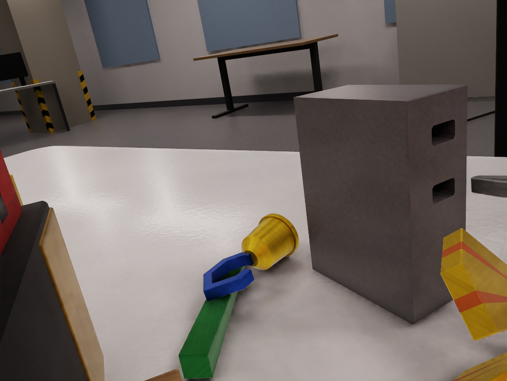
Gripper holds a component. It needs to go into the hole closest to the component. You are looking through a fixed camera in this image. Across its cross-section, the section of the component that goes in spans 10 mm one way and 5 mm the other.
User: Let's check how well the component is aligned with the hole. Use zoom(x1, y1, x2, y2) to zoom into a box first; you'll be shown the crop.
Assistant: zoom(390, 140, 490, 240)
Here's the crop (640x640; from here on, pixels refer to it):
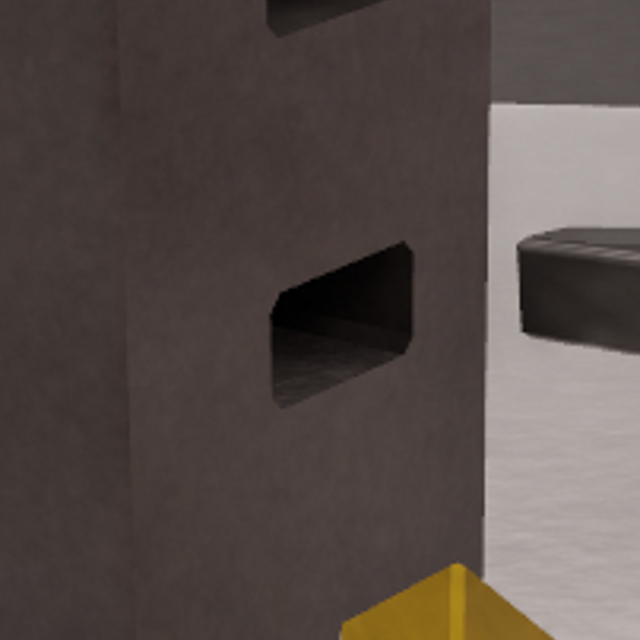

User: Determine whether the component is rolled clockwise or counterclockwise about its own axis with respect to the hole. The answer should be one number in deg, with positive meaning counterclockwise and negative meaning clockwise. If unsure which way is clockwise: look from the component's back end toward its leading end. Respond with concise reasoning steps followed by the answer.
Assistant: Across its leading end, its midline runs from [534, 230] to [539, 332]
Matched to the hole, that would run from [530, 232] to [542, 330]
So it's rolled about 6° clockwise
=> -6

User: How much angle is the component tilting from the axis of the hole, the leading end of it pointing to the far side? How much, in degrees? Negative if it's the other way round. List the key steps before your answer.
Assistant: If it were straight, the component would be seen about 59° from end-on
It's seen about 53° from end-on
Its back end leans 59 - 53 = 6° to the near side, so its leading end points to the far side
=> 6

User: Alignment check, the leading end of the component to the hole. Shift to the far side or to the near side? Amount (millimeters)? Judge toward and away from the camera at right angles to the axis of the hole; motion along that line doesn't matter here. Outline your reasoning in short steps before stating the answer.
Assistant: Leading end at [536, 281], hole at [343, 324]
Gap along the axis ≈ 8.2 mm
Pushed straight in, it lands at [385, 251]
Its miss has a component of 22.1 px to the far side
Scale that way ≈ 11.75 px/mm
Offset = 22.1 / 11.75 = 1.9 mm
=> near side, 1.9 mm

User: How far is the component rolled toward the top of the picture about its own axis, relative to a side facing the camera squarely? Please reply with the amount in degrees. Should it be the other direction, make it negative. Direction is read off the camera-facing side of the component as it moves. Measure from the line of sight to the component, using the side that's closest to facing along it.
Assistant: -12

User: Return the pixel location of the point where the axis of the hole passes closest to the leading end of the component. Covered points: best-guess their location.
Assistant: [493, 358]
